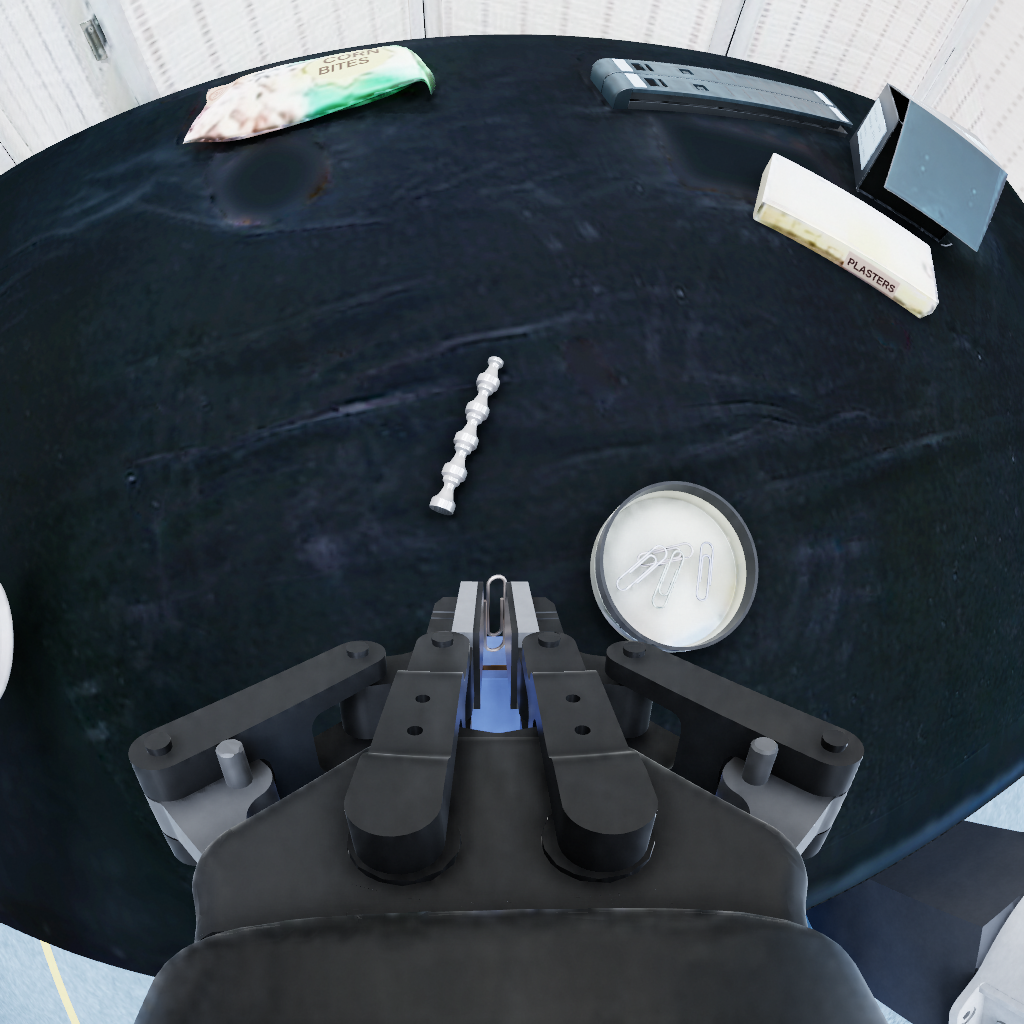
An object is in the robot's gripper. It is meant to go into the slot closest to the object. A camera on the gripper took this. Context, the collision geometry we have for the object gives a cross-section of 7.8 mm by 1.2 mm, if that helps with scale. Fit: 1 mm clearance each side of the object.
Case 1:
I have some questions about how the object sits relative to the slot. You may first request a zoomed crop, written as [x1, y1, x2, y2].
[420, 550, 590, 720]
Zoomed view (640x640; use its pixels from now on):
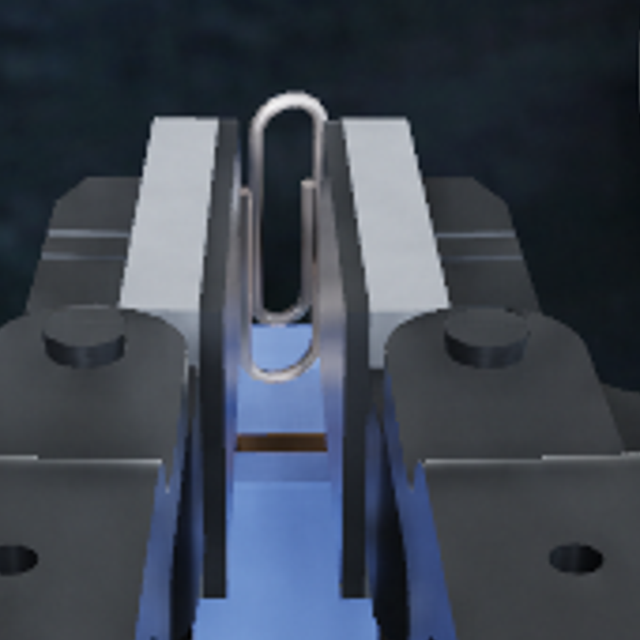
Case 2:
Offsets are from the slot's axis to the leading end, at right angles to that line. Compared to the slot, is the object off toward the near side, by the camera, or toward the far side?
Toward the near side, 3.3 mm.
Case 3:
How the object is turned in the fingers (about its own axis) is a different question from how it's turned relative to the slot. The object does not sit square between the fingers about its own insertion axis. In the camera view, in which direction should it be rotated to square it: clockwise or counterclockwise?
Clockwise
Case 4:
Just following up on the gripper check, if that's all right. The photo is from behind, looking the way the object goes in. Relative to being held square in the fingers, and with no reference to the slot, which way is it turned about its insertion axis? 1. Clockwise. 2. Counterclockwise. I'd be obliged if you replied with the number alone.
2
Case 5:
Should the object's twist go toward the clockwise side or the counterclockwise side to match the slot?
clockwise
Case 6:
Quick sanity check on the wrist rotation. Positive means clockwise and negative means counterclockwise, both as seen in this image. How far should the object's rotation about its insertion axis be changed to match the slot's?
20°
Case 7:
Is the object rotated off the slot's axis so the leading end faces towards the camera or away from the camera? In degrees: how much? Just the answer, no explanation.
Away, 10°
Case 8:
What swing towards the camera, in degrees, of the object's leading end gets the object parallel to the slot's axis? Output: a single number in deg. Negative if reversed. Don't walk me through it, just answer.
10
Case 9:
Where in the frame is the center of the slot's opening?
[285, 442]
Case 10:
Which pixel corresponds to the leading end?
[281, 381]
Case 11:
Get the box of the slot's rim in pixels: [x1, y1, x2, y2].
[230, 433, 342, 452]
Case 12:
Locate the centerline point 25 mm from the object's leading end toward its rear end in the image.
[282, 131]
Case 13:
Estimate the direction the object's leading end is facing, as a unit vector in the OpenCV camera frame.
[-0.02, 0.92, 0.38]
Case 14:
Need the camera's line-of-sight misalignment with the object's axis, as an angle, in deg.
52°
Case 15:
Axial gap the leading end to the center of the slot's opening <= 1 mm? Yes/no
No
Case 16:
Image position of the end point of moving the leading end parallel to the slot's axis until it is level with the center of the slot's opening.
[281, 461]
